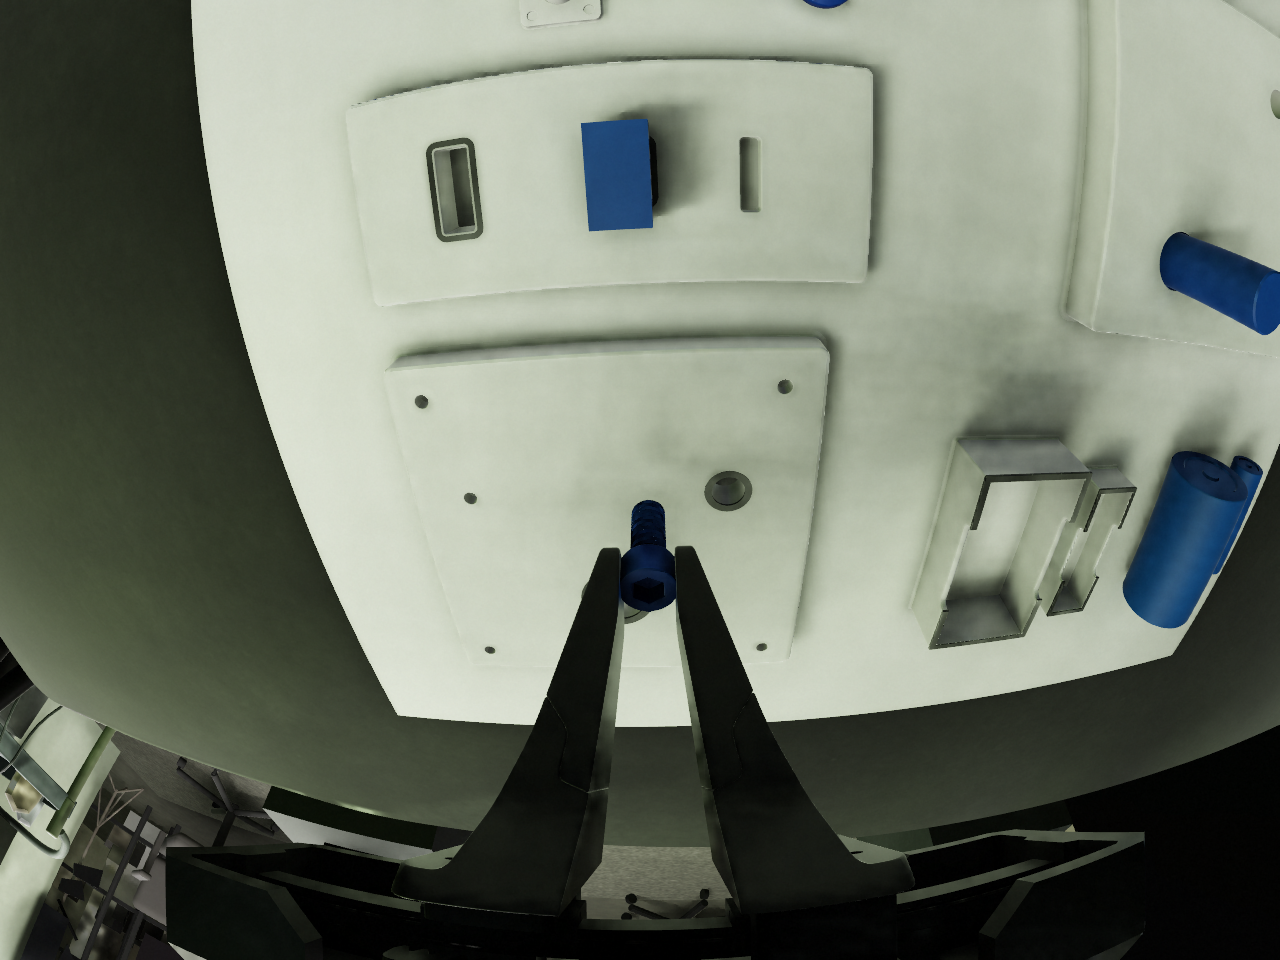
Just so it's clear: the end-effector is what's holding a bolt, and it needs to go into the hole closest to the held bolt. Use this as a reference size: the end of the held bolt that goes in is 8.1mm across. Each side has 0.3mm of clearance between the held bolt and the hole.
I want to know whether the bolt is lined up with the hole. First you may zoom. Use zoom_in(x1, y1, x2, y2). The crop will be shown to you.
zoom_in(510, 330, 790, 610)
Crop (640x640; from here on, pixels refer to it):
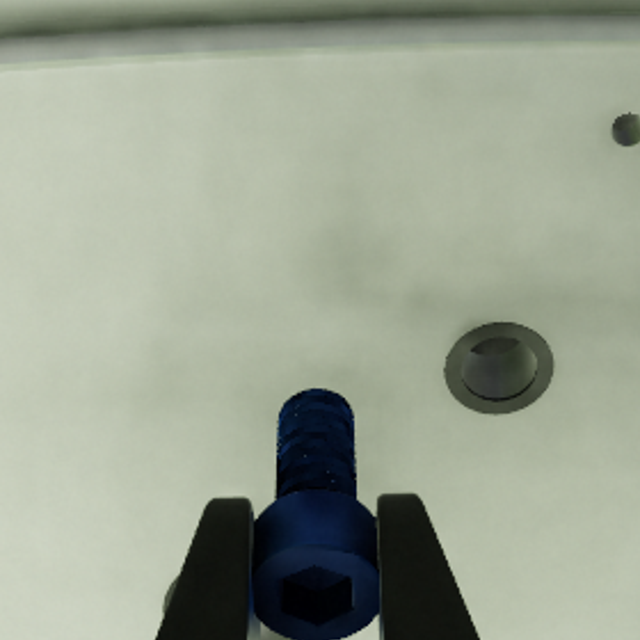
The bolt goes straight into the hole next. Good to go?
Not yet. Move the bolt 20.7 mm right and 2.8 mm to the far side. Then guide it straight in.
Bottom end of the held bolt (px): (315, 416)
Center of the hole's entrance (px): (499, 369)
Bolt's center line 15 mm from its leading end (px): (316, 504)
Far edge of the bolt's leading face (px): (319, 446)
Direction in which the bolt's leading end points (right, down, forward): [0.01, -0.53, 0.85]
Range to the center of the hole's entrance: 15.7 cm
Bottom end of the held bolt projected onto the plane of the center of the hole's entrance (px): (317, 363)
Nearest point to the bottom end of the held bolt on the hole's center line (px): (508, 422)
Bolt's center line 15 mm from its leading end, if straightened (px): (313, 503)
